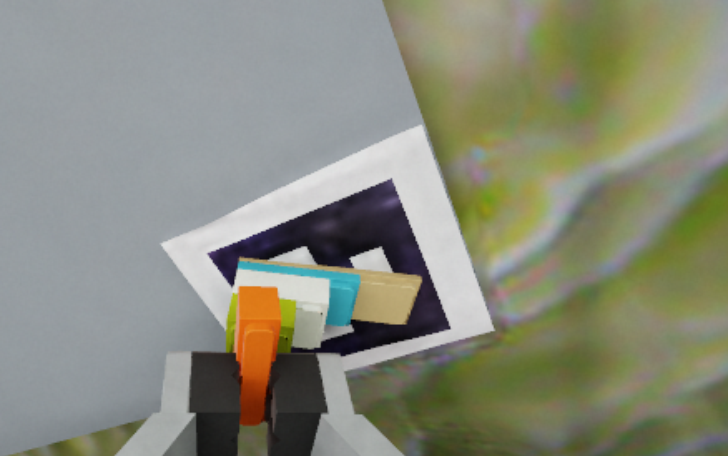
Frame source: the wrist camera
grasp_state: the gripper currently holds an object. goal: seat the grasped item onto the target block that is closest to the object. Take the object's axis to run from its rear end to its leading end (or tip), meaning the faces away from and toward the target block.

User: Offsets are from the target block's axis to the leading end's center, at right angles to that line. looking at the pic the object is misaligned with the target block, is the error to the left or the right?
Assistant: to the left
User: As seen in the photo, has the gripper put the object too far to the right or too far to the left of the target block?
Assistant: It has put it too far to the left.
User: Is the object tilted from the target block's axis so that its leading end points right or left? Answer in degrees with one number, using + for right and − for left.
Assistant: -9
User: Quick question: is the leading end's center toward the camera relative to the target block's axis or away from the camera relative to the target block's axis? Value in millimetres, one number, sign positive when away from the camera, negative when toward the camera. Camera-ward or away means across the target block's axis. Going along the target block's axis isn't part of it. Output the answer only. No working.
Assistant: -8.8
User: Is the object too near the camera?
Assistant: Yes
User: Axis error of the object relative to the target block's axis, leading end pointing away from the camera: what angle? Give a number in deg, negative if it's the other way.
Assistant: 1
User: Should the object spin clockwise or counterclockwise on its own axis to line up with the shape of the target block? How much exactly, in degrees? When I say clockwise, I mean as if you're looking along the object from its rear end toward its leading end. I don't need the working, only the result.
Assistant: Counterclockwise, 1°
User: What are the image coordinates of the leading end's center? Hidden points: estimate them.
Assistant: (252, 342)
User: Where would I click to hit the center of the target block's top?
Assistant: (257, 352)
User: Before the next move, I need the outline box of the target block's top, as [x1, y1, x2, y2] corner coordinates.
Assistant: [228, 328, 289, 375]
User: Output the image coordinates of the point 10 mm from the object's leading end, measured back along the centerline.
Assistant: (254, 377)
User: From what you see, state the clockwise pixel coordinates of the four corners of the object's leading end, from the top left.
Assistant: (238, 285), (277, 286), (263, 389), (230, 388)
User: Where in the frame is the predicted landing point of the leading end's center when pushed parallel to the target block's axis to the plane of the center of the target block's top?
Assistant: (254, 325)
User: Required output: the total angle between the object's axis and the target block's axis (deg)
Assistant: 9°
